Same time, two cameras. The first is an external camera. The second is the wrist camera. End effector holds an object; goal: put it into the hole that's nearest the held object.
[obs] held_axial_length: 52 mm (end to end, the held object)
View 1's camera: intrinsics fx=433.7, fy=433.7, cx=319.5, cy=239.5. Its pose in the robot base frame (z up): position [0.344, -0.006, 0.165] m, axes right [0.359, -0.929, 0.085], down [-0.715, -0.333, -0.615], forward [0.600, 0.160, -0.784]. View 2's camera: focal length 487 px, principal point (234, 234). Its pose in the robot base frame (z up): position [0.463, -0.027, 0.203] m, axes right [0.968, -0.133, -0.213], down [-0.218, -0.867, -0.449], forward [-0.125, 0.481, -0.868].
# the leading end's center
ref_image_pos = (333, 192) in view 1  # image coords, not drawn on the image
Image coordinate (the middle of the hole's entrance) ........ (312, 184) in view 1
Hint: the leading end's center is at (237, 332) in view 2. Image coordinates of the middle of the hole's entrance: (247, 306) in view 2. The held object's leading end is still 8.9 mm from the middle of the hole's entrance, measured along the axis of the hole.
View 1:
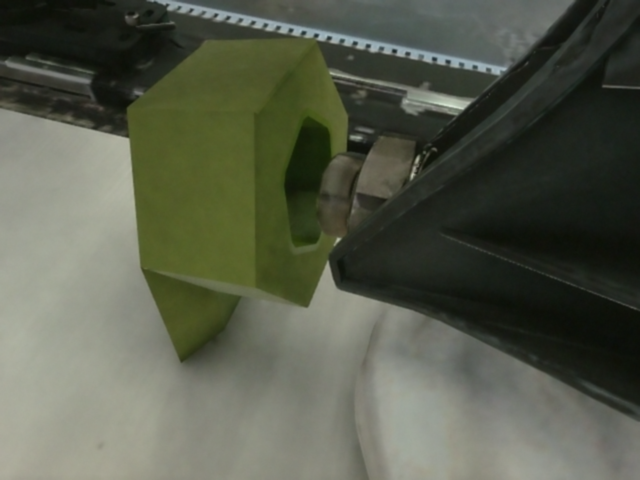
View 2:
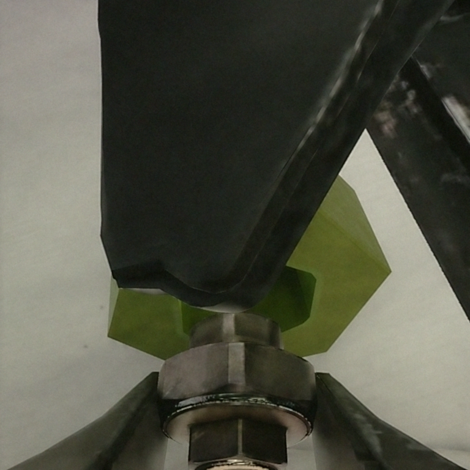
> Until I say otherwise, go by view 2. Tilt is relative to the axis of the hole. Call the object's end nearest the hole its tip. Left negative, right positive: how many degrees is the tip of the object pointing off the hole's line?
8°

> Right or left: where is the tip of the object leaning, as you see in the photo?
right

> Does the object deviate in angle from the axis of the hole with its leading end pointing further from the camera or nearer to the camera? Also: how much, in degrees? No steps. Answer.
nearer, 3°

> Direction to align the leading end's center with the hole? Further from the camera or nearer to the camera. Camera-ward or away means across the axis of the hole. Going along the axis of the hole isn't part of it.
further
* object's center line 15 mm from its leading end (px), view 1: (377, 202)
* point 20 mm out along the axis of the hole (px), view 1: (370, 189)
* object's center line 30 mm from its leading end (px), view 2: (236, 437)
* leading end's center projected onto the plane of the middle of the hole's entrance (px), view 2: (233, 307)
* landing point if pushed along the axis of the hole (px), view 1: (307, 189)

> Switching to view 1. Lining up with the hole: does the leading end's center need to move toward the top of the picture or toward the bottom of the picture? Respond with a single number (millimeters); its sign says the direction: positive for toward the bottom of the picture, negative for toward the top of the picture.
-1.7
